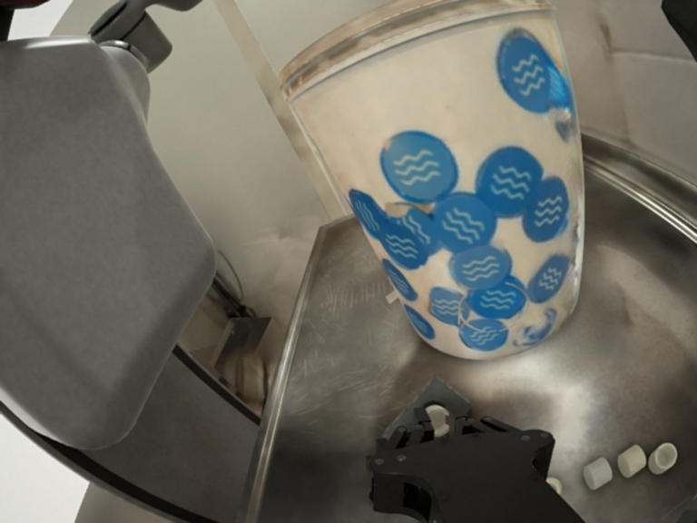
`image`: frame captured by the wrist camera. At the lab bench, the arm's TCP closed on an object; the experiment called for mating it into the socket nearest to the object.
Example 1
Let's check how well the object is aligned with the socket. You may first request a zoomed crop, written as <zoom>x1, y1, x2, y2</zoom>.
<zoom>380, 360, 480, 460</zoom>
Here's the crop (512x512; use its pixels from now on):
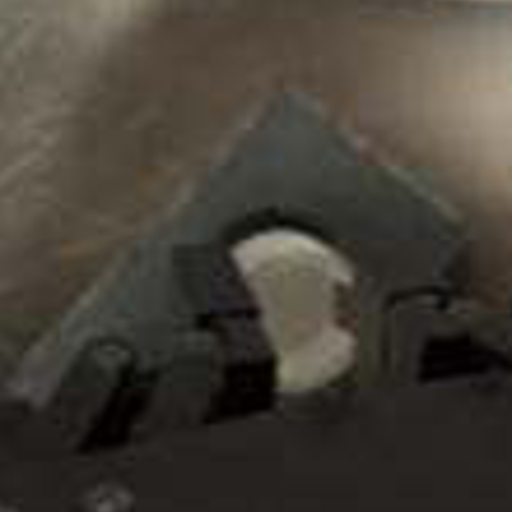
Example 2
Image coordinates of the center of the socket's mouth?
(268, 274)
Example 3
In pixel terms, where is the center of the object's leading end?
(273, 298)
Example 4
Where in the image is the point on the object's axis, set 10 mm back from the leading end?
(290, 314)
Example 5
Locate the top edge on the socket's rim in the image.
(270, 208)
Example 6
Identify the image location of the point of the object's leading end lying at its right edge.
(342, 292)
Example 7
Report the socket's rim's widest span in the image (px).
138 px
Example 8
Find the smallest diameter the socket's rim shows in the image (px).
125 px
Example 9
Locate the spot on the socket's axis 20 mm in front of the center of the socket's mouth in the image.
(274, 311)
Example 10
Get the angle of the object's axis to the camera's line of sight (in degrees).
18 degrees
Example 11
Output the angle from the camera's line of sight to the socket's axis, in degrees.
15 degrees
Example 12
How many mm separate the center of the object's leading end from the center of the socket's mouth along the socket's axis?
Hard to tell when looking along the axis: roughly 9 to 33 mm. A look from the side would settle it.
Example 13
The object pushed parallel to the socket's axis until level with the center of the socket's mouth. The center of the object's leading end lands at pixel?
(269, 272)
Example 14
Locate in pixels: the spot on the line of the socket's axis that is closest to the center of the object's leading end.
(272, 300)
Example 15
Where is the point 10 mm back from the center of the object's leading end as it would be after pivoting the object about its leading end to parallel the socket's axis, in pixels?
(276, 318)
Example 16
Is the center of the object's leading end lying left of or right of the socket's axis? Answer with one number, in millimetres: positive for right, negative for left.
+0.1
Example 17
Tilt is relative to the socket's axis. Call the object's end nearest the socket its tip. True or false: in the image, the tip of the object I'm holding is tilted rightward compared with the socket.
False
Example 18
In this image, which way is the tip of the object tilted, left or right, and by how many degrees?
Left, 10 degrees
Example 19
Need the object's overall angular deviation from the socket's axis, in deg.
11 degrees
